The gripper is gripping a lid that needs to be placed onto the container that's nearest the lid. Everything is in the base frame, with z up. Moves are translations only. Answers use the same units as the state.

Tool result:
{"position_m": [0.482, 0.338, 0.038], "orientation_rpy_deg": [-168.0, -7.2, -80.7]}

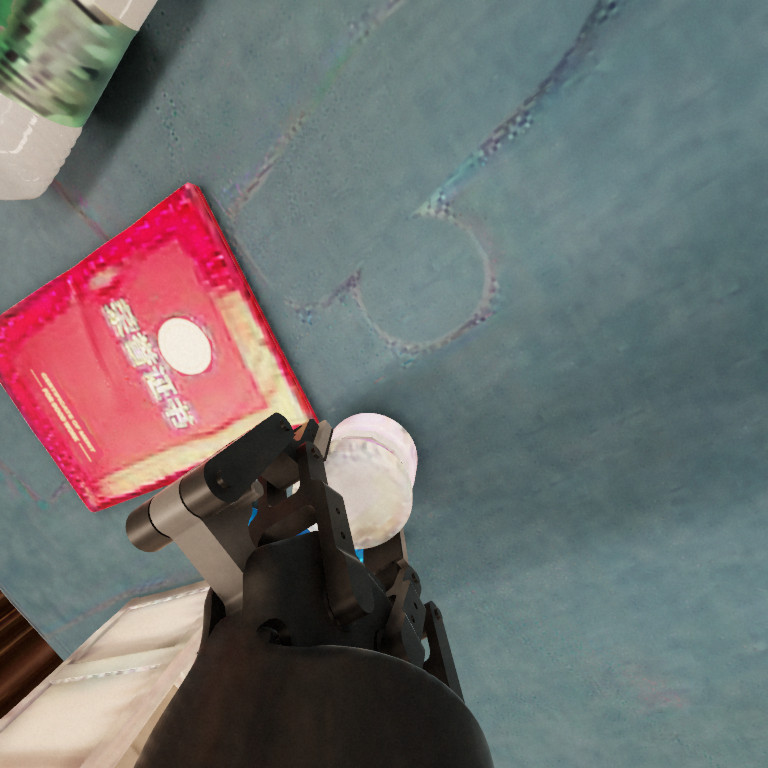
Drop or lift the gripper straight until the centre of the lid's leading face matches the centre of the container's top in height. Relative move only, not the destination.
[0.000, 0.000, -0.018]
